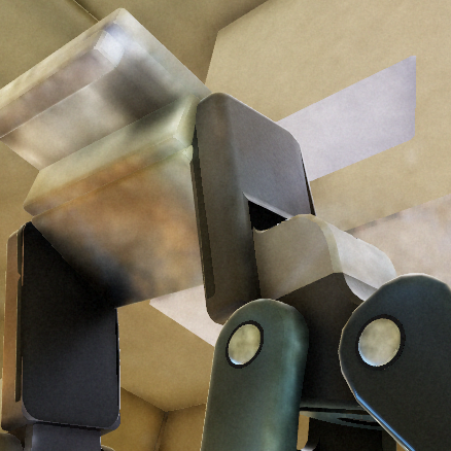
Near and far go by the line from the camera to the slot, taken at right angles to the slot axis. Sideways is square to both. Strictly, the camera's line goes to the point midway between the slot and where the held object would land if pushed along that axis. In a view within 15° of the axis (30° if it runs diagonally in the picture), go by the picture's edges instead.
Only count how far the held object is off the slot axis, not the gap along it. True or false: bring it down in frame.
False
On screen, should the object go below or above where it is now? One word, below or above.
above
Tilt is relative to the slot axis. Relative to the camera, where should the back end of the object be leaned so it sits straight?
Toward the camera
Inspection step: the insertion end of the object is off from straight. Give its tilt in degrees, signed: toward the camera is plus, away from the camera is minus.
3°
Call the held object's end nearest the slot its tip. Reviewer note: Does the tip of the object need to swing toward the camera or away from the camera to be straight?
The tip needs to swing 3° away from the camera.
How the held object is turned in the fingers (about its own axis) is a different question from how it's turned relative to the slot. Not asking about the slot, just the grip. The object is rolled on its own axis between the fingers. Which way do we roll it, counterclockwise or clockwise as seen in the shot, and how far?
Counterclockwise, 13°
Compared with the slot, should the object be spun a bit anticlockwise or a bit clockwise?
anticlockwise
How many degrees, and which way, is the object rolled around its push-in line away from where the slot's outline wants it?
5° clockwise.
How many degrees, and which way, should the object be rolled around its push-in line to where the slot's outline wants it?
5° counterclockwise.
